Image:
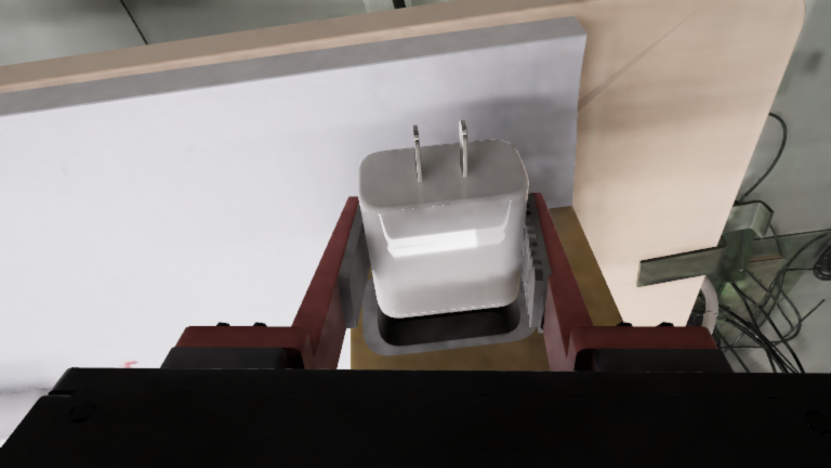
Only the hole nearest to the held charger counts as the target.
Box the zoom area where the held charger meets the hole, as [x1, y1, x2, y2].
[270, 80, 630, 440]
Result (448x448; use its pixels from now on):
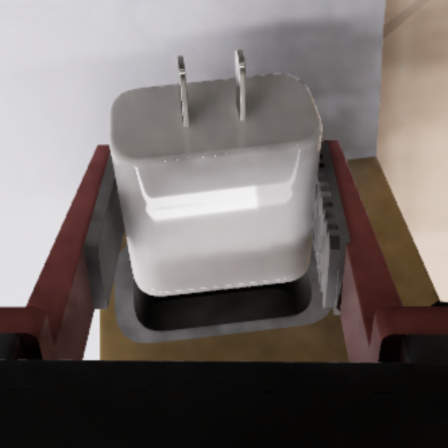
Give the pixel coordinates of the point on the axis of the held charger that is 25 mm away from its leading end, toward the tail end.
[215, 188]
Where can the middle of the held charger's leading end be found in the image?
[218, 253]
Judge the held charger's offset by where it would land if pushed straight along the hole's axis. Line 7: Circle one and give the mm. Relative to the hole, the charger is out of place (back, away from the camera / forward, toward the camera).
Forward, toward the camera, 4 mm
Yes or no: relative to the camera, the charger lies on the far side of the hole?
No
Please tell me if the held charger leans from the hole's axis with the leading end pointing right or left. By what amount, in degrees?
1 degree left
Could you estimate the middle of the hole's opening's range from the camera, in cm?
20.6 cm
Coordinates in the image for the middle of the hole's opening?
[219, 279]
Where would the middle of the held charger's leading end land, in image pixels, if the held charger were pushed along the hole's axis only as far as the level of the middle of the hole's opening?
[221, 288]
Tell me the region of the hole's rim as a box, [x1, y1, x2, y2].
[132, 232, 311, 331]
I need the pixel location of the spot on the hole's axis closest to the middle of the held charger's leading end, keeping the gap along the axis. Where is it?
[217, 244]
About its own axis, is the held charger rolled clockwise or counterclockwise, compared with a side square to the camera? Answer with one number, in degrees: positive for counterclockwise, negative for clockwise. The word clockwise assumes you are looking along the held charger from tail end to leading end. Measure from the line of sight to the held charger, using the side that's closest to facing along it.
5
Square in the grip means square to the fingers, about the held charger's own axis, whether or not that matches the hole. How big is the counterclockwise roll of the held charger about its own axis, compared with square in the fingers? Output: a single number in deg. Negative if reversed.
8
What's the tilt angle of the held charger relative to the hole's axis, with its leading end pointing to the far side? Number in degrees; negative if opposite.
0
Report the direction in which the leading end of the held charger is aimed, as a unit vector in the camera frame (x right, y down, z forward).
[0.07, 0.72, 0.69]
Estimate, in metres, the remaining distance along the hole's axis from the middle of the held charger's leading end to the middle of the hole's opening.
0.015 m
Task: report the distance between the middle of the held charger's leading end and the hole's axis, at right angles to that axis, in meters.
0.004
